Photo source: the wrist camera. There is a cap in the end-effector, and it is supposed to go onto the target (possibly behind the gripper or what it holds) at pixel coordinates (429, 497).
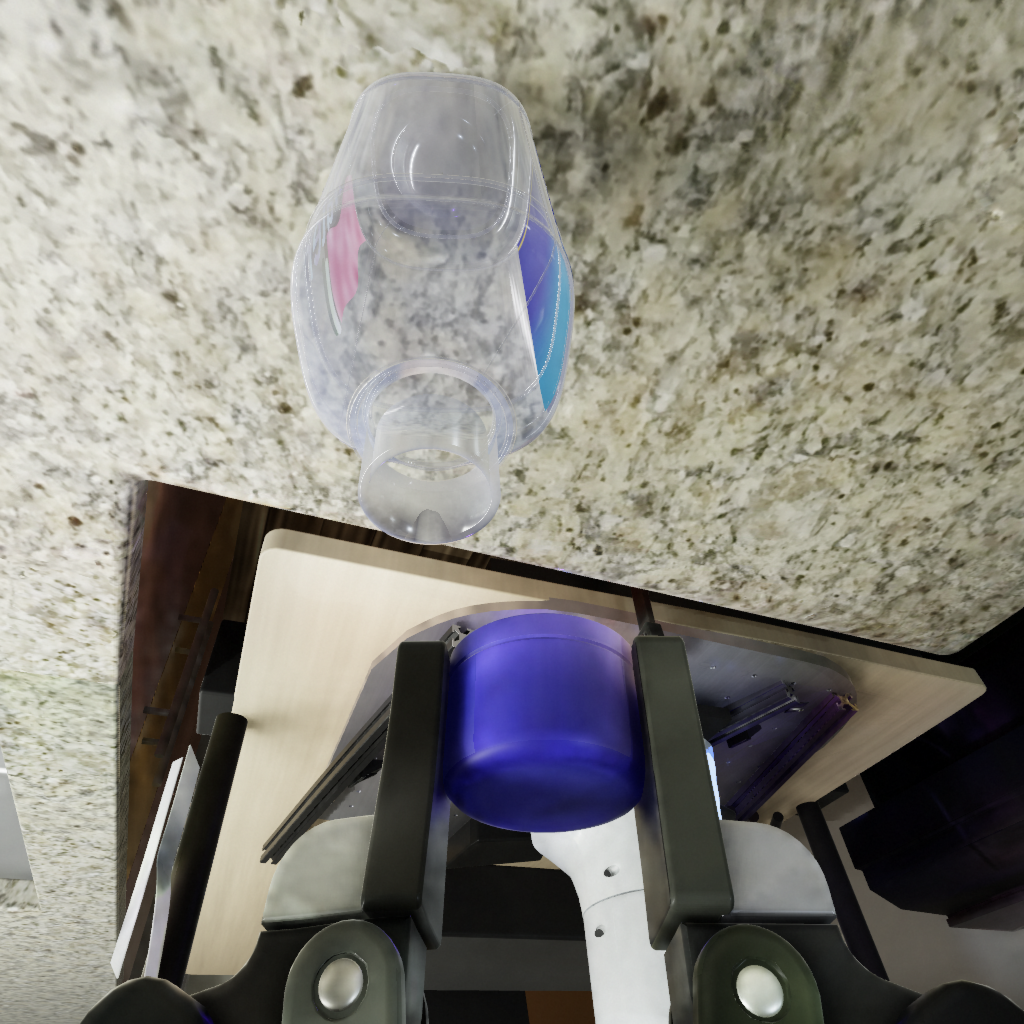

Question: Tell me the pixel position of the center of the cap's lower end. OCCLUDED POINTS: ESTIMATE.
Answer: (542, 668)
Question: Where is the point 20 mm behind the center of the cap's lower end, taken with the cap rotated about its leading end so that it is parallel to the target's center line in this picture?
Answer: (554, 789)
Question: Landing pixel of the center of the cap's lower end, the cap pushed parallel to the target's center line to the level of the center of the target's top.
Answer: (530, 548)
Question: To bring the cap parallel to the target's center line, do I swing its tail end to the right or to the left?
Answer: right
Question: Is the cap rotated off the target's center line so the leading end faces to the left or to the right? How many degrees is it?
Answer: right, 3 deg
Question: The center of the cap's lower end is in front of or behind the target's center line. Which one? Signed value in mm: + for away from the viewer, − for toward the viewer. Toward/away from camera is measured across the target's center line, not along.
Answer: +14.4
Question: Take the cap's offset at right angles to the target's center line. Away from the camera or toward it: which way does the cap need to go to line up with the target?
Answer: toward
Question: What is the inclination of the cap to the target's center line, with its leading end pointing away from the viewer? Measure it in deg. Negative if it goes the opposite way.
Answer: 0
